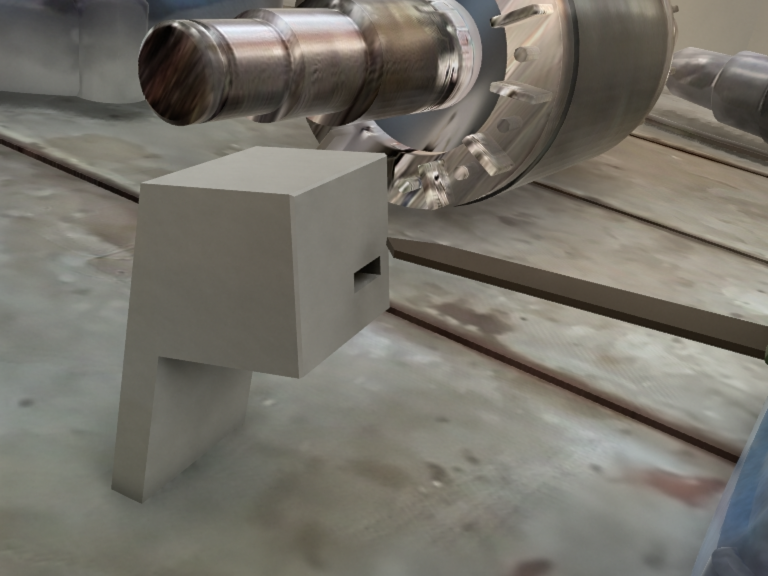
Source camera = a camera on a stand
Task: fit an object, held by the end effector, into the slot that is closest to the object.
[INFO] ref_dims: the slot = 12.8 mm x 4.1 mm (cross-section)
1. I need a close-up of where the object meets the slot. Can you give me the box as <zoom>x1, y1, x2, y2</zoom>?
<zoom>210, 100, 520, 410</zoom>
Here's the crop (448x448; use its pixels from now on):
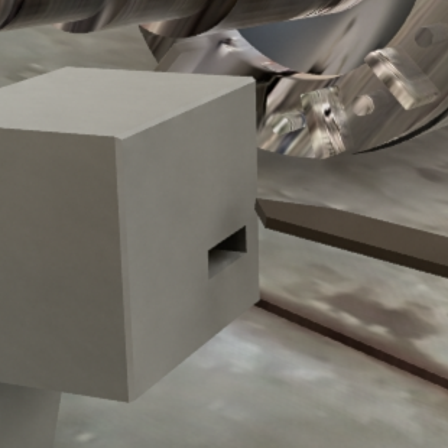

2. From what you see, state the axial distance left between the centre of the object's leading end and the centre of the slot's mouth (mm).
4.2 mm

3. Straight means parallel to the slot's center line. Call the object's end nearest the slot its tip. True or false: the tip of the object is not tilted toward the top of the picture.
False

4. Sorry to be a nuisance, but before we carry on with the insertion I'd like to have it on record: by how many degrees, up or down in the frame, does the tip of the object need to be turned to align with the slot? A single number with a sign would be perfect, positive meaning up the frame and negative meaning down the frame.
-8.8°

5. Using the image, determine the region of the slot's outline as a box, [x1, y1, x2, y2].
[207, 224, 246, 280]

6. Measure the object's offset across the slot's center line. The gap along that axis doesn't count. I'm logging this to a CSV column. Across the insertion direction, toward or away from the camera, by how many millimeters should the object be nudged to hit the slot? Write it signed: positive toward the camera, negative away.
-3.0

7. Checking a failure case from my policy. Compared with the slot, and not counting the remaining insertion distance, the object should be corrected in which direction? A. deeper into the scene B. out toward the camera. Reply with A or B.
A

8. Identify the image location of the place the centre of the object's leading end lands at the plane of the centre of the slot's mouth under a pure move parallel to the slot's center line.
(223, 202)

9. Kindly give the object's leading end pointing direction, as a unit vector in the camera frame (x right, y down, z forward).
[-0.91, -0.26, 0.31]

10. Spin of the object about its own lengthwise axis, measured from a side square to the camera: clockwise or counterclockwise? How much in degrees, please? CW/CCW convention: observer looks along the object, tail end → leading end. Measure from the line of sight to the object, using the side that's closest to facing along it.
counterclockwise, 19.5°

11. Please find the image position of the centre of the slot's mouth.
(227, 251)

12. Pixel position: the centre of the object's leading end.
(252, 205)

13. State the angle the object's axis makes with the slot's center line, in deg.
9.5°
